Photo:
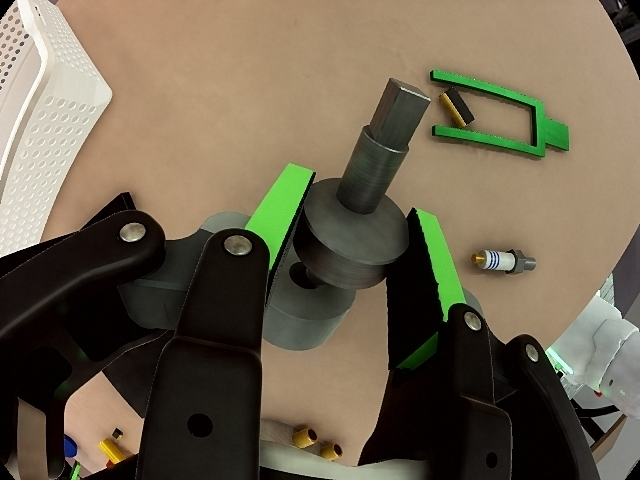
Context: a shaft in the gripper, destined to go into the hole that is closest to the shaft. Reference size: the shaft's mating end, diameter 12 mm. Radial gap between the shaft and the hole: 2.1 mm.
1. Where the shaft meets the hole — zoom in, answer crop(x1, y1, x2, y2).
crop(240, 190, 380, 330)
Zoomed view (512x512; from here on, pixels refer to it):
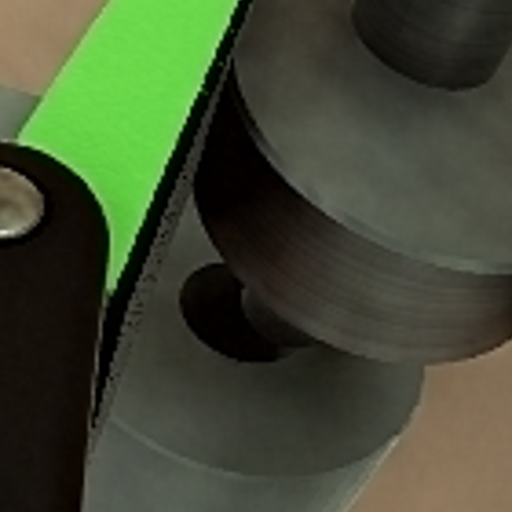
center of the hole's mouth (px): (244, 310)
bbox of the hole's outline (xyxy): [179, 262, 307, 362]
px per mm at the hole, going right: 8.3
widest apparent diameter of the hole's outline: 133 px
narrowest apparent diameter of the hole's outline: 93 px
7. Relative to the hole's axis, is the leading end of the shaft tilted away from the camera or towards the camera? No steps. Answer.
away
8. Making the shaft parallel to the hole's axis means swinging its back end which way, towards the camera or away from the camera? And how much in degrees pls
9.9° away
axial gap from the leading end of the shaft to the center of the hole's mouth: 2.6 mm
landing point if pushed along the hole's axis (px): (282, 321)
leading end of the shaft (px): (288, 307)
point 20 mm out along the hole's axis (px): (296, 189)
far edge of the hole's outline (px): (263, 270)
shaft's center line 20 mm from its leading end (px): (340, 205)
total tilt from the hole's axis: 9.9°
